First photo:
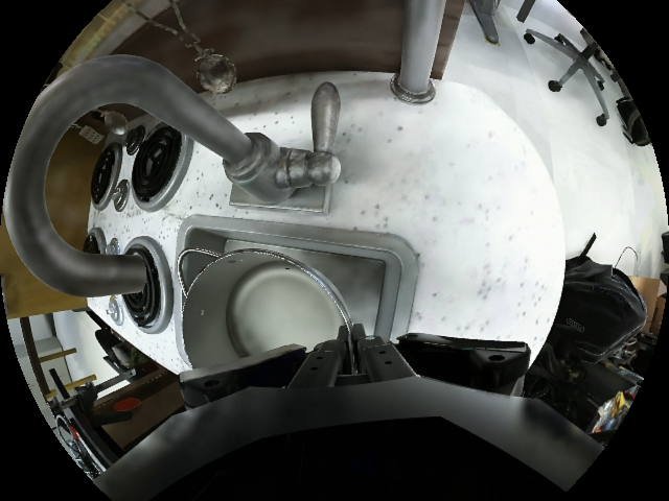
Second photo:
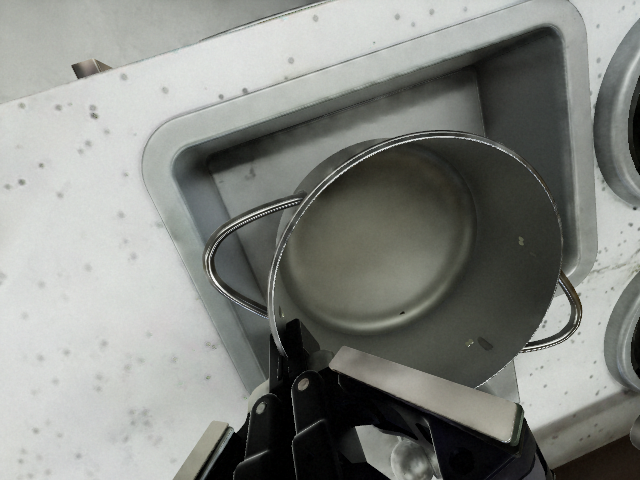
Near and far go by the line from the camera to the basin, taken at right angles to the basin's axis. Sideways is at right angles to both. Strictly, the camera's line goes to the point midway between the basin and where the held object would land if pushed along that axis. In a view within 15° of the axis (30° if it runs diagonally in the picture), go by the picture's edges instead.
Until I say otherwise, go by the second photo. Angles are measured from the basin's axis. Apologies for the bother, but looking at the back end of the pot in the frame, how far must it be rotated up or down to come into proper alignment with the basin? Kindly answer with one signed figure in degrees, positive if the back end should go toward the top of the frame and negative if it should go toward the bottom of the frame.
+3°
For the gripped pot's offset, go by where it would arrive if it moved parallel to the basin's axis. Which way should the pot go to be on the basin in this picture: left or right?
right
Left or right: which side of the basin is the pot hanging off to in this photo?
left
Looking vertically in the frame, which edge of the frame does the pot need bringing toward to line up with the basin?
The top edge
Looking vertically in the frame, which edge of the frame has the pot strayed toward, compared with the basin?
The bottom edge
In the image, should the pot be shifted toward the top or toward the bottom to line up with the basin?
Toward the top
